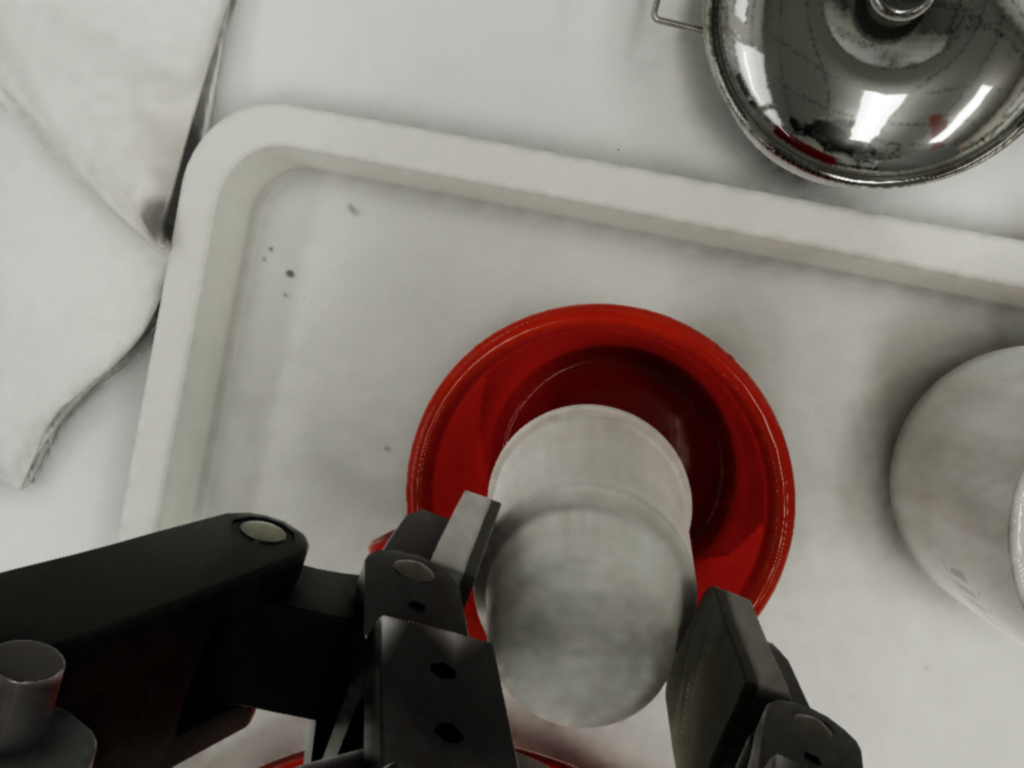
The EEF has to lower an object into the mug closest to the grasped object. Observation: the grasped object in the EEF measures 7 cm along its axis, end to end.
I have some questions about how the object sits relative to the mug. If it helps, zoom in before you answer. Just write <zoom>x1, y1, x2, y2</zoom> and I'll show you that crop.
<zoom>300, 178, 890, 768</zoom>
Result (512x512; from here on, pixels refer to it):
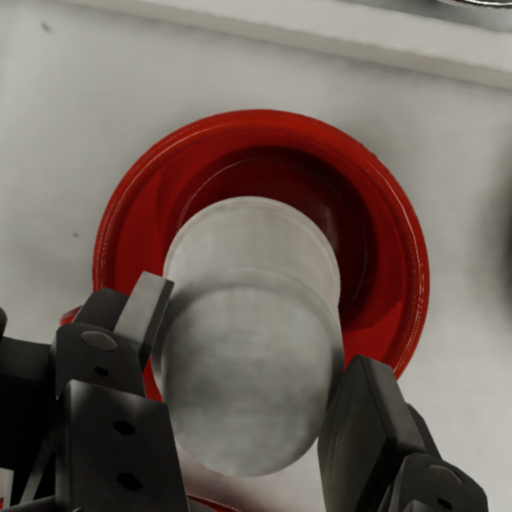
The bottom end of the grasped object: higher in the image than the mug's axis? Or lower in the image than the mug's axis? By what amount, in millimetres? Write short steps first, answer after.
Leading end at x=250, y=281, mug at x=255, y=278
Gap along the axis ≈ 9.9 mm
Pushed straight in, it lands at x=253, y=276
Its miss has a component of 1.7 px toward the top of the picture
Scale that way ≈ 3.71 px/mm
Offset = 1.7 / 3.71 = 0.5 mm
Answer: 0.5 mm higher
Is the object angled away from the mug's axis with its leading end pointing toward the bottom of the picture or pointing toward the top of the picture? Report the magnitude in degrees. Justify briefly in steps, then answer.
Leading end at x=250, y=281
50 mm back along its center line: x=245, y=364
If it were straight, that would be at x=231, y=318
The difference has a component of 46.6 px toward the bottom of the picture
At about 5.06 px/mm, that's 46.6 / 5.06 = 9.2 mm
Its back end leans asin(9.2 / 50) = 11° that way, so its leading end points toward the top of the picture
Answer: 11° up
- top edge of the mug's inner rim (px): x=256, y=124
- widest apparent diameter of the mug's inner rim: 310 px
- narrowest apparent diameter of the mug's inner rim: 300 px
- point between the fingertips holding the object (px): x=247, y=355
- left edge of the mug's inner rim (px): x=106, y=274
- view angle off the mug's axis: 9°
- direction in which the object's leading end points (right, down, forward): [0.10, -0.20, 0.97]
